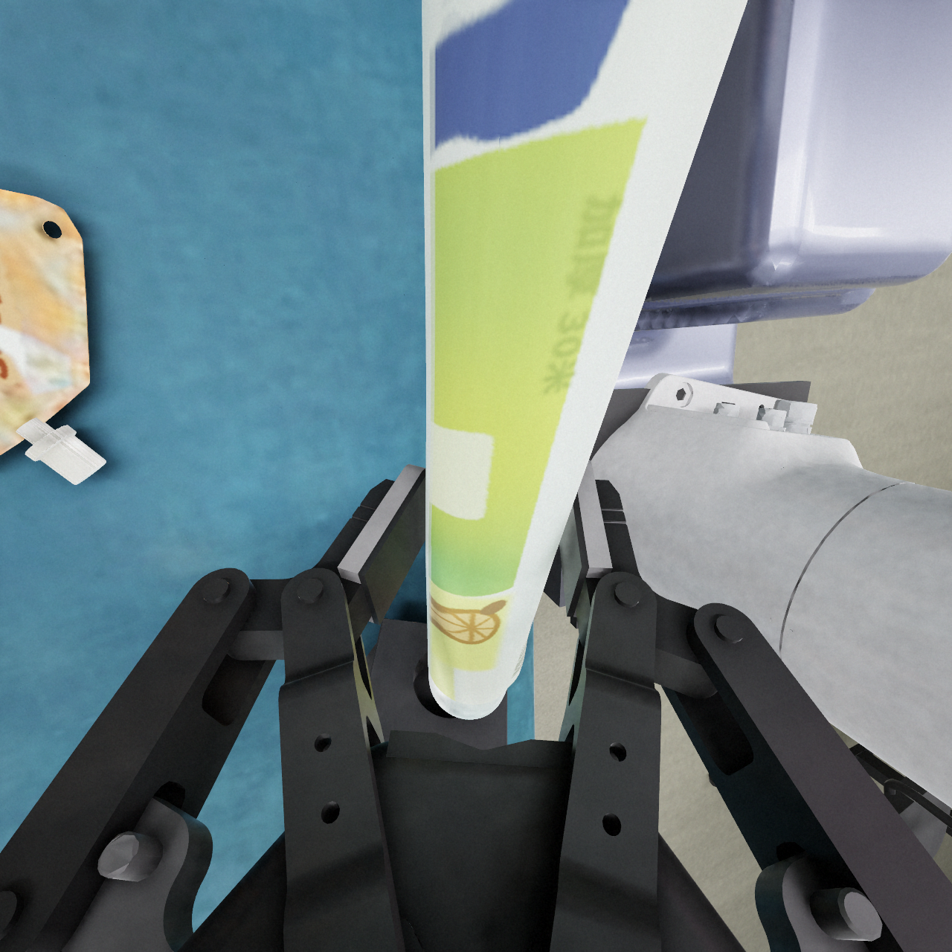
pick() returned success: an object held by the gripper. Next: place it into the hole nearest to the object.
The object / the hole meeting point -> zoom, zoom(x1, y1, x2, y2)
zoom(350, 430, 730, 810)
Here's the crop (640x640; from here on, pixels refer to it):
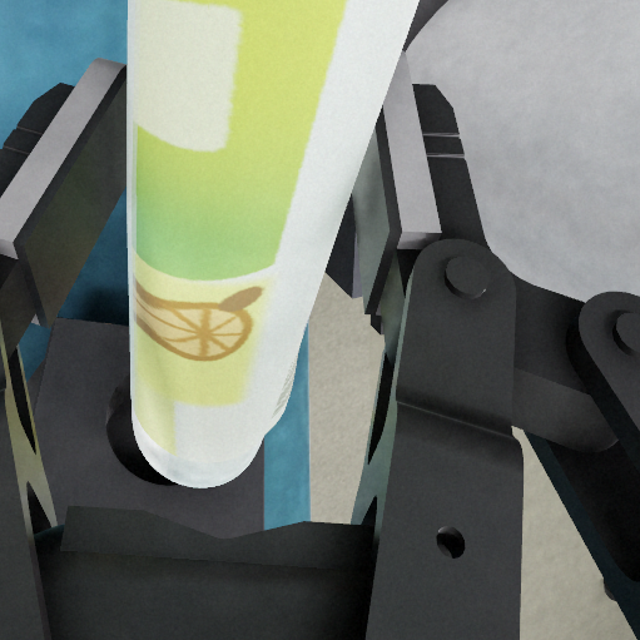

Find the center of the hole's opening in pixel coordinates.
(166, 420)

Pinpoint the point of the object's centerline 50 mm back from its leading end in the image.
(212, 331)

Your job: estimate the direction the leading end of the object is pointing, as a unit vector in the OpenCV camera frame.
[-0.07, 0.70, 0.71]

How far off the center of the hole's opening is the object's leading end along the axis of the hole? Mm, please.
26.7 mm

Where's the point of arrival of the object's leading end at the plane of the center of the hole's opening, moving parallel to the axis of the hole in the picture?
(185, 456)

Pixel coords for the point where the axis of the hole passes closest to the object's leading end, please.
(178, 380)

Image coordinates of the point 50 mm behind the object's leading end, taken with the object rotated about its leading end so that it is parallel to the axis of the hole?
(231, 325)

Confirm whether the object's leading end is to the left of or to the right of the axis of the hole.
Right

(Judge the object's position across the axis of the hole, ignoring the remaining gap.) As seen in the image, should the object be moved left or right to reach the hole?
Left

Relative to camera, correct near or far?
Far

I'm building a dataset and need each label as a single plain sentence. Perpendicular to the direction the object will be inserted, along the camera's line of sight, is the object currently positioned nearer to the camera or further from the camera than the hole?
It is positioned nearer to the camera.

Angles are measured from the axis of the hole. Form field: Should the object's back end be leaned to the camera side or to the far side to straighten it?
The back end should be leaned 3° to the far side.

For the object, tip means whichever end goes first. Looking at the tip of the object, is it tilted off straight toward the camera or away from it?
Away

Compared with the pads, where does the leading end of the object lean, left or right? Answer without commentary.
Left
